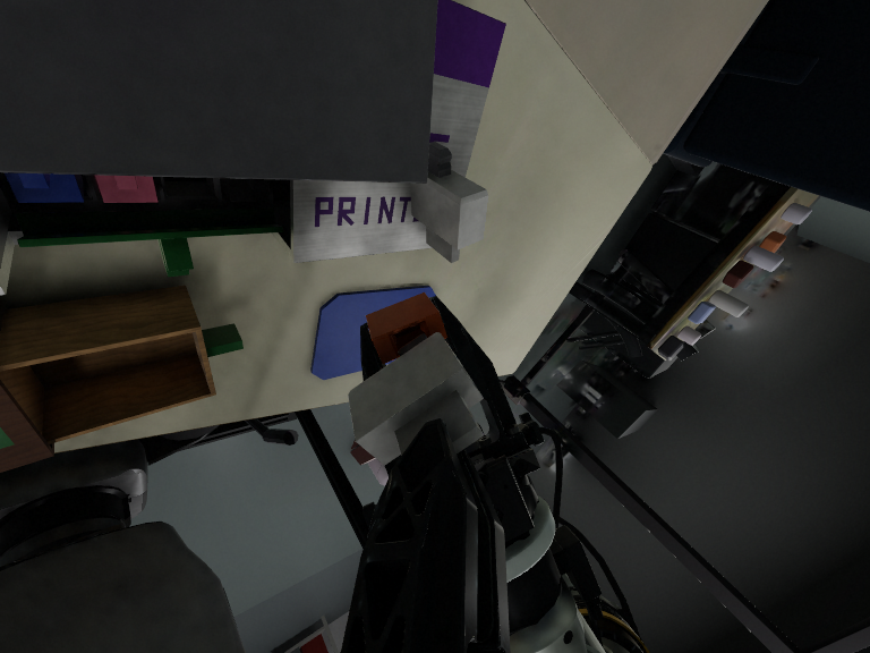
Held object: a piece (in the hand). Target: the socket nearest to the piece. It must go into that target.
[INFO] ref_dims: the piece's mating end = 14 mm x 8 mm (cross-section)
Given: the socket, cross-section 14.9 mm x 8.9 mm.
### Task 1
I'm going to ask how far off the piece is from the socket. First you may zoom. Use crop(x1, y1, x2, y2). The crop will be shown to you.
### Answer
crop(350, 300, 470, 420)
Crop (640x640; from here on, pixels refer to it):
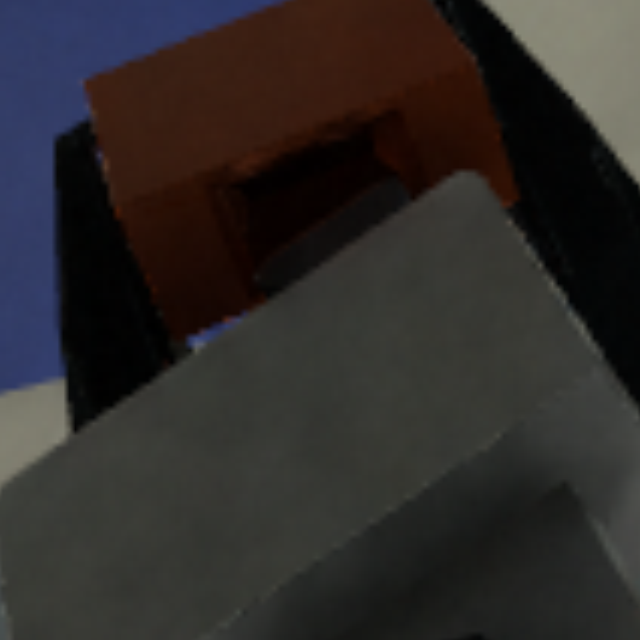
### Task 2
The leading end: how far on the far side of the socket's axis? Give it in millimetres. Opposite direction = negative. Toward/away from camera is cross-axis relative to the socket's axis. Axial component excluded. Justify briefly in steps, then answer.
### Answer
Leading end at (338,238), socket at (325,204)
Gap along the axis ≈ 2.1 mm
Pushed straight in, it lands at (334,227)
Its miss has a component of 24.4 px to the far side
Scale that way ≈ 10.6 px/mm
Offset = 24.4 / 10.6 = 2.3 mm
Answer: 2.3
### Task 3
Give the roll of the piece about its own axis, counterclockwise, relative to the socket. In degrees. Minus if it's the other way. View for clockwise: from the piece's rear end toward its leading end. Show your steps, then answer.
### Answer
Across its leading end, its midline runs from (277,280) to (400,195)
Matched to the socket, that would run from (269,267) to (407,208)
So it's rolled about 14° counterclockwise
Answer: 14
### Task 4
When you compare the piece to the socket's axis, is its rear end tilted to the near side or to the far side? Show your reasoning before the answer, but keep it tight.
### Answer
Leading end at (338,238)
30 mm back along its center line: (446,459)
If it were straight, that would be at (422,428)
The difference has a component of 40.1 px to the far side
At about 11.89 px/mm, that's 40.1 / 11.89 = 3.4 mm
Its rear end leans asin(3.4 / 30) = 7° that way, so its leading end points to the near side
Answer: Far side
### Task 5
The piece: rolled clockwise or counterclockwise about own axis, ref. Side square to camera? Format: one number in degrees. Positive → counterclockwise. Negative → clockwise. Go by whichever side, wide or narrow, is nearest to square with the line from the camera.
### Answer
10
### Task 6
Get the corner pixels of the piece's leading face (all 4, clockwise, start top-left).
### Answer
(256,255), (381,169), (419,221), (297,305)
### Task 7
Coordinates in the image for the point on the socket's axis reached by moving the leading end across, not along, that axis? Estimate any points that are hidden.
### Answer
(329,215)
